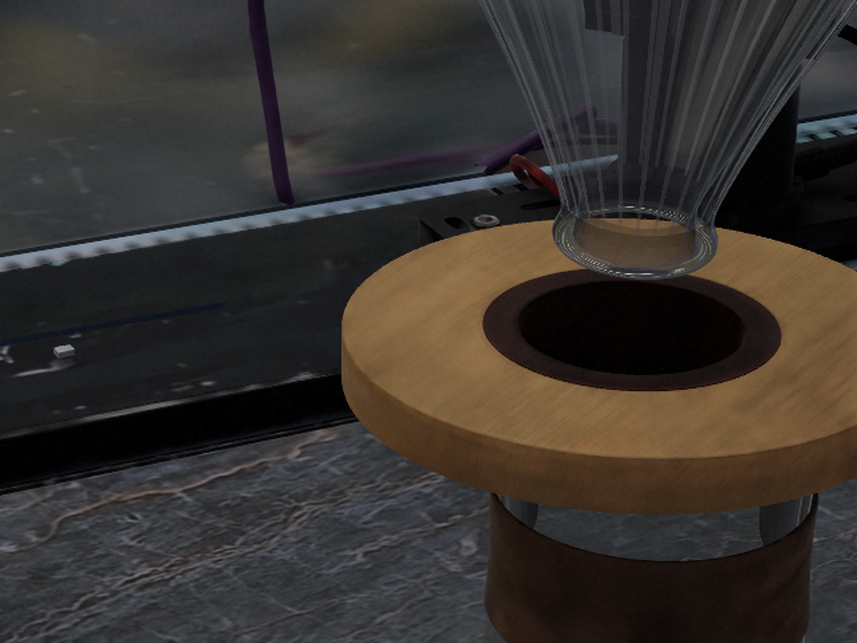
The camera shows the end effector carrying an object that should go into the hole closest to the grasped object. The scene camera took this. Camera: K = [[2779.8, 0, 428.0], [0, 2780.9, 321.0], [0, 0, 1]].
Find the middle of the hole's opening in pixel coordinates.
x=631, y=325

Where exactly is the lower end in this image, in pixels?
x=634, y=242

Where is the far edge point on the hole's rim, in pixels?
x=633, y=281

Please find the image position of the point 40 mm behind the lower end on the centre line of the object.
x=652, y=61

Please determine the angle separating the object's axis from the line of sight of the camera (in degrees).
63°

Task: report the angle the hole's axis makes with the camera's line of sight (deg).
66°

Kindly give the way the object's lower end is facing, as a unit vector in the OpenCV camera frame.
[-0.05, 0.87, 0.49]

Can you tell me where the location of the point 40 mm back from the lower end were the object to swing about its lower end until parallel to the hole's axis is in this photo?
x=644, y=54

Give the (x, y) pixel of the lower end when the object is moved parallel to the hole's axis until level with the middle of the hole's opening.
x=629, y=336

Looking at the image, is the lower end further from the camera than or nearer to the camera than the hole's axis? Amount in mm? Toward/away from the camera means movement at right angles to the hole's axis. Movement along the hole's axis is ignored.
nearer, 5 mm

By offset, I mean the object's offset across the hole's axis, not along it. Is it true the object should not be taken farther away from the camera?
No

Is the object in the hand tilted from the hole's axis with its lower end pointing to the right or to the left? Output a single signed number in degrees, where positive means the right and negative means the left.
-3

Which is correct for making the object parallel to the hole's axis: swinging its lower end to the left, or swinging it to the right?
right

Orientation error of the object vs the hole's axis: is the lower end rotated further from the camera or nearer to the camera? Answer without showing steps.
further

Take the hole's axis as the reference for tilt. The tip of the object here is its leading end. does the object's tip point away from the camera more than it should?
yes
